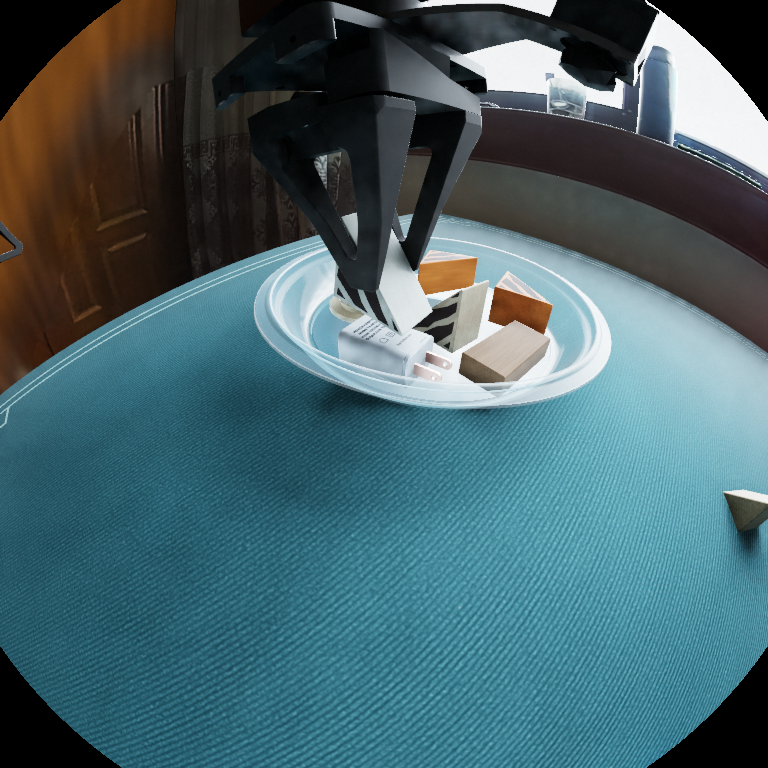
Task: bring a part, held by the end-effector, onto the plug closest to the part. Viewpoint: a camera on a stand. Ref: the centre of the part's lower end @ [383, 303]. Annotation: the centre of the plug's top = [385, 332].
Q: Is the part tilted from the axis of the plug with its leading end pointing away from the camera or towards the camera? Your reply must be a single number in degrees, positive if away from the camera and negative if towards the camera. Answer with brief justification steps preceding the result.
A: Leading end at [383, 303]
30 mm back along its center line: [394, 249]
If it were straight, that would be at [383, 244]
The difference has a component of 3.1 px towards the camera
At about 0.62 px/mm, that's 3.1 / 0.62 = 5.0 mm
Its upper end leans asin(5.0 / 30) = 10° that way, so its leading end points away from the camera
Answer: 10

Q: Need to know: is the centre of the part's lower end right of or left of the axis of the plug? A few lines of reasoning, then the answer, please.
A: Leading end at [383, 303], plug at [385, 332]
Gap along the axis ≈ 17.2 mm
Pushed straight on, it lands at [382, 333]
Its miss has a component of 3.0 px left
Scale that way ≈ 1.93 px/mm
Offset = 3.0 / 1.93 = 1.6 mm
Answer: Left

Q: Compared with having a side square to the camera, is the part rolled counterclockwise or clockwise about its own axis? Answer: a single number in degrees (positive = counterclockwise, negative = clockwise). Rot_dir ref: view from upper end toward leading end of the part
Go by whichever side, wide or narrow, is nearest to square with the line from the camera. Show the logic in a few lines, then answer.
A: Across its leading end, its midline runs from [351, 285] to [418, 323]
Square to the camera, that would run from [341, 295] to [424, 312]
So it's rolled about 30° clockwise
Answer: -30

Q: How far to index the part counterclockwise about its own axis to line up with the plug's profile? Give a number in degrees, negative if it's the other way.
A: 3

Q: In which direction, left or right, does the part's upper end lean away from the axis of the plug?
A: Right

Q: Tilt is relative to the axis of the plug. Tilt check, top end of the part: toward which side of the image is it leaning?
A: Right
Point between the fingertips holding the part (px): [386, 278]
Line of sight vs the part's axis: 54°
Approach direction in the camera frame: [-0.01, 0.76, 0.65]
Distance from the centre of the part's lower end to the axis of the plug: 1.7 mm
